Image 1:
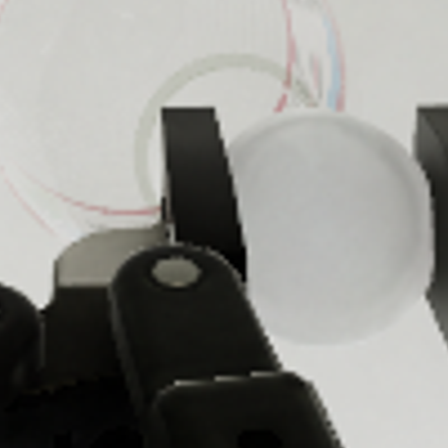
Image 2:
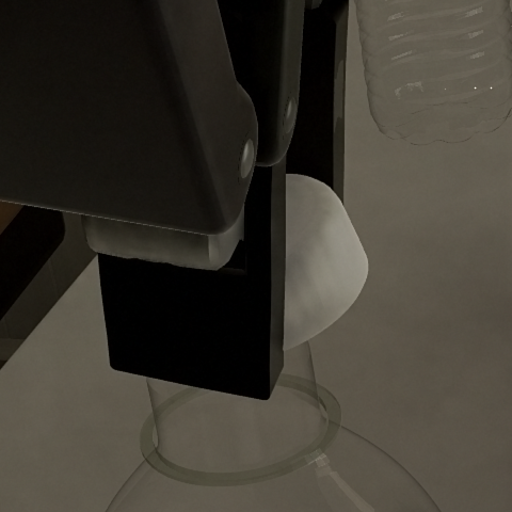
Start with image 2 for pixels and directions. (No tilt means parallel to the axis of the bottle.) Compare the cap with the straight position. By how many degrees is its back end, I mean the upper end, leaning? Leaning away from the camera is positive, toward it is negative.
-3°
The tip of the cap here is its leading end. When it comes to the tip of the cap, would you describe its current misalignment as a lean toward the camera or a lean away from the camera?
Away
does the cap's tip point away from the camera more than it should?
yes
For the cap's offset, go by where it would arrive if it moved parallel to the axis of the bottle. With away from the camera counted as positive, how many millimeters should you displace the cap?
-3.7 mm
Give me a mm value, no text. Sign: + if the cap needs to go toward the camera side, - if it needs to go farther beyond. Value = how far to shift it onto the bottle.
3.7
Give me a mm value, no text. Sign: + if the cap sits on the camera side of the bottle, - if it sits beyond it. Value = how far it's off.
-3.7
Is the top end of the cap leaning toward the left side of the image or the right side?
Left side
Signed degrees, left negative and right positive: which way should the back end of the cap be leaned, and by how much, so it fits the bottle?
+13°
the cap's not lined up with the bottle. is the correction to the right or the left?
to the left
